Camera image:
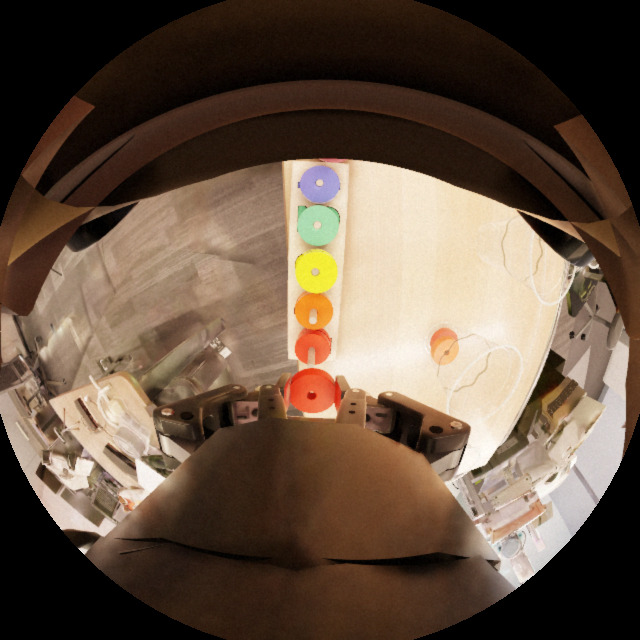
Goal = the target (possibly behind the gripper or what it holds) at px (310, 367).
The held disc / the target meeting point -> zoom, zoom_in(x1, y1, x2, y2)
zoom_in(250, 330, 350, 430)
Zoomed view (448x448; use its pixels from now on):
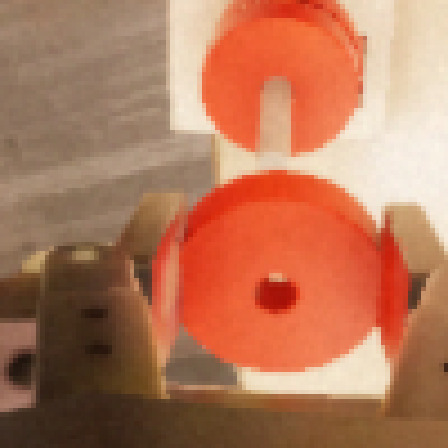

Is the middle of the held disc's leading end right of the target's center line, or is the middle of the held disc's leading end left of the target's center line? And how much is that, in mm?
right, 2.2 mm

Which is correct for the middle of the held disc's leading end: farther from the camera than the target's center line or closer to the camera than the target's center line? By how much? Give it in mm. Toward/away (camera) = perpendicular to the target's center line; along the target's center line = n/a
closer, 0.5 mm
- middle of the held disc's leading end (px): [280, 258]
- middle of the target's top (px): [272, 165]
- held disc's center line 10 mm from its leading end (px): [279, 291]
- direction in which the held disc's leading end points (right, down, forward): [-0.01, -0.29, 0.96]
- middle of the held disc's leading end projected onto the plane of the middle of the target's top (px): [283, 164]
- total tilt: 4°
